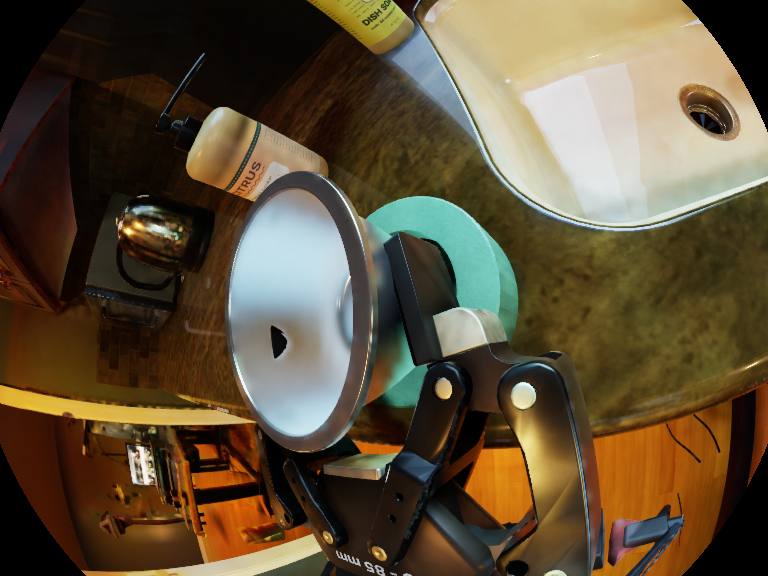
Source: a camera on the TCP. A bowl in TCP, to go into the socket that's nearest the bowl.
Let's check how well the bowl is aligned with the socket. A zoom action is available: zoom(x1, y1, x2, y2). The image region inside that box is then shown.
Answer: zoom(240, 170, 510, 440)
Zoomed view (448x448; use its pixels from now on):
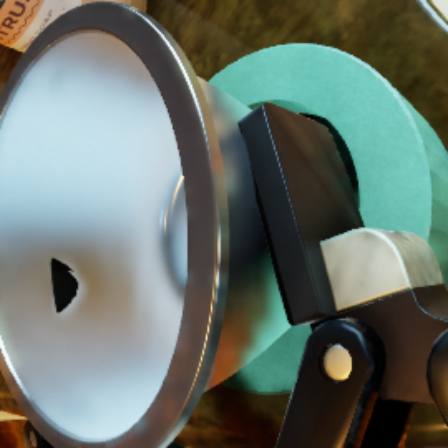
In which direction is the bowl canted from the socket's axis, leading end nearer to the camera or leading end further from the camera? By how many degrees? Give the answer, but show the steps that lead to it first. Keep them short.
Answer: If it were straight, the bowl would be seen about 41° from end-on
It's seen about 40° from end-on
Its back end leans 41 - 40 = 1° nearer to the camera, so its leading end points further from the camera
Answer: 1° further
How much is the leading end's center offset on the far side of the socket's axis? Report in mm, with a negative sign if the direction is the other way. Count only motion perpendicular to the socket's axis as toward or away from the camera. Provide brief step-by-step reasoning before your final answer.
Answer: Leading end at (238, 233), socket at (253, 210)
Gap along the axis ≈ 5.9 mm
Pushed straight in, it lands at (251, 236)
Its miss has a component of 3.9 px nearer to the camera
Scale that way ≈ 2.71 px/mm
Offset = 3.9 / 2.71 = 1.4 mm
Answer: -1.4
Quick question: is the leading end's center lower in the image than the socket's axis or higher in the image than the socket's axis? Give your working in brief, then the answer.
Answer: Leading end at (238, 233), socket at (253, 210)
Gap along the axis ≈ 5.9 mm
Pushed straight in, it lands at (251, 236)
Its miss has a component of 25.3 px toward the bottom of the picture
Scale that way ≈ 3.49 px/mm
Offset = 25.3 / 3.49 = 7.2 mm
Answer: Lower
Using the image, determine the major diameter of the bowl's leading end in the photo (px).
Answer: 210
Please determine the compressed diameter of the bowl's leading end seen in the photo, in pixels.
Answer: 163
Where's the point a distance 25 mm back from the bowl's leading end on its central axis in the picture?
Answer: (170, 234)
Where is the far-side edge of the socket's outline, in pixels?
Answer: (177, 195)
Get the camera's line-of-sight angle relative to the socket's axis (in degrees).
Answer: 39
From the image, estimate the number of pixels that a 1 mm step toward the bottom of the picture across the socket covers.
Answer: 3.5
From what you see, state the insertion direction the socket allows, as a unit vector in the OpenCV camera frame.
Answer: [0.64, 0.18, 0.75]
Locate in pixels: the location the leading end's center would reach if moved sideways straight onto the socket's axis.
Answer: (239, 207)
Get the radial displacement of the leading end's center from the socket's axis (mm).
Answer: 7.4
